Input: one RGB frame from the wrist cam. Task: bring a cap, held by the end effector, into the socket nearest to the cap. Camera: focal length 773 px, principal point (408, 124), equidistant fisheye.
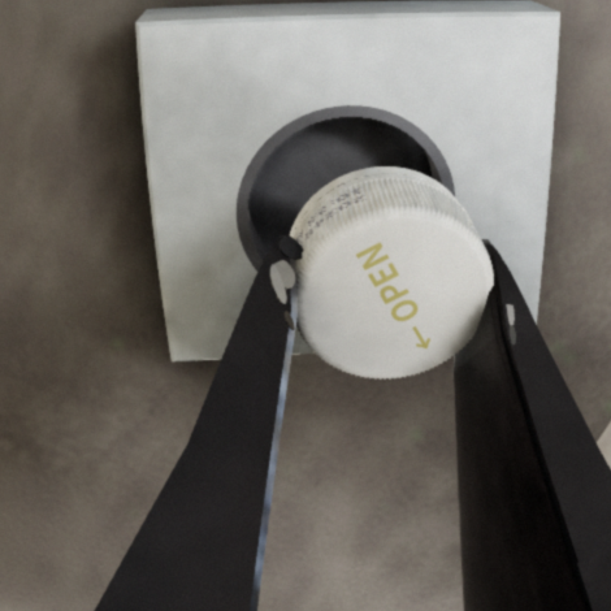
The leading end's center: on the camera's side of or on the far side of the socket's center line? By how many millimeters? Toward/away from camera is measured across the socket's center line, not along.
far side, 3 mm
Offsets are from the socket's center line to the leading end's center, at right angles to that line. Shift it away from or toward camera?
Toward
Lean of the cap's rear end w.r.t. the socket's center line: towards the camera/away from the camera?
away
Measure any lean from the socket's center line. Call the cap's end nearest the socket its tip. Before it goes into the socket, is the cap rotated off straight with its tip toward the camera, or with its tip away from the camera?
It's rotated with its tip toward the camera.
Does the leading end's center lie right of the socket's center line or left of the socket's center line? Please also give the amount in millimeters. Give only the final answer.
right, 3 mm
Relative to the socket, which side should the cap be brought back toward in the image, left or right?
Left
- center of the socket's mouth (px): (347, 212)
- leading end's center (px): (379, 251)
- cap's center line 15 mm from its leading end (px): (395, 301)
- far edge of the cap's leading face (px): (406, 322)
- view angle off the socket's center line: 24.3°
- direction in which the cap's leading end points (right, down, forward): [-0.19, -0.33, 0.93]
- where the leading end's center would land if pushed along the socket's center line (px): (367, 220)
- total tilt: 2.9°
